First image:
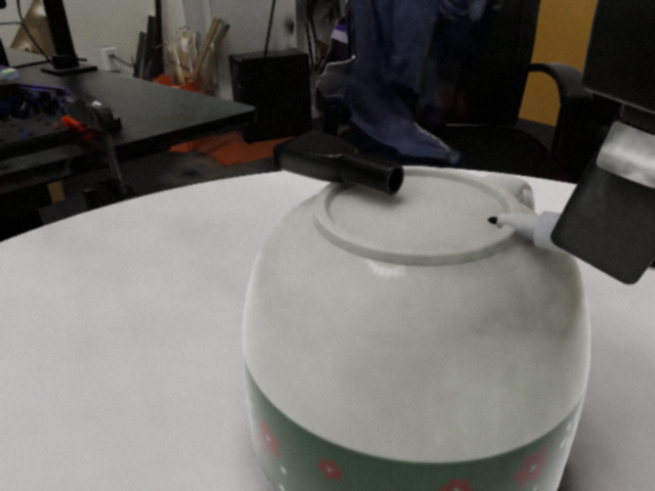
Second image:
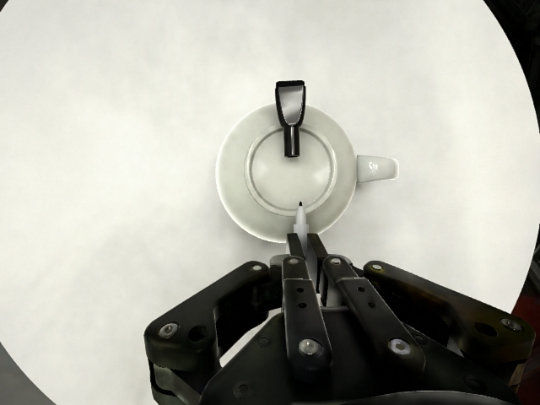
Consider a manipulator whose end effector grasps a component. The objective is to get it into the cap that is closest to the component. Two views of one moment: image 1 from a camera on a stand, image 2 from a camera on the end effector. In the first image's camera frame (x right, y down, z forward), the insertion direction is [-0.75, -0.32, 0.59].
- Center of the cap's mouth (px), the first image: (395, 179)
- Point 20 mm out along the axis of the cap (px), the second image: (293, 187)
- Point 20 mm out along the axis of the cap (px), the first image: (452, 196)
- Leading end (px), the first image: (486, 219)
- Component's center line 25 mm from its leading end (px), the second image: (301, 237)
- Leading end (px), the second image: (300, 200)
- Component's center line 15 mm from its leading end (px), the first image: (538, 228)
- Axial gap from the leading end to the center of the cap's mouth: 2.9 cm

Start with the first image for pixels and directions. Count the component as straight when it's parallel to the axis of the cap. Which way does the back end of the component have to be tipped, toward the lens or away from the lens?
Away from the lens

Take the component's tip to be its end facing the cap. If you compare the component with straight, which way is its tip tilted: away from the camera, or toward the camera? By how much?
Away from the camera, 5.6 degrees
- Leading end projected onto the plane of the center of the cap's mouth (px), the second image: (299, 157)

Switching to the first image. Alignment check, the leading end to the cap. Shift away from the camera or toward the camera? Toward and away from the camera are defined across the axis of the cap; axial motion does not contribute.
Toward

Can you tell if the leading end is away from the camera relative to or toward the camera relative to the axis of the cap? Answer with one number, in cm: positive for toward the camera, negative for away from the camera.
-0.8
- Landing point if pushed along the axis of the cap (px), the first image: (404, 193)

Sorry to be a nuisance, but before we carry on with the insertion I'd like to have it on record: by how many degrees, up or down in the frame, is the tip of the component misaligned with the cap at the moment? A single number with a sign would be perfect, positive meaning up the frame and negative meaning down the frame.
-6.3°

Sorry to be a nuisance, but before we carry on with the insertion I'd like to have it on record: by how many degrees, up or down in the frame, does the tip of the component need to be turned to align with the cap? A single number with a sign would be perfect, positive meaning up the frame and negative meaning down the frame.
+6.3°
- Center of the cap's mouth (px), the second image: (292, 156)

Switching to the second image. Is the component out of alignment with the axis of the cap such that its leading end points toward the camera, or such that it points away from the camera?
Away

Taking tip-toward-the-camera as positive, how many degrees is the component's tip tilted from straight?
-8.4 degrees

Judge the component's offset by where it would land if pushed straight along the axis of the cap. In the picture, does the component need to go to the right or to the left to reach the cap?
It needs to go to the left.
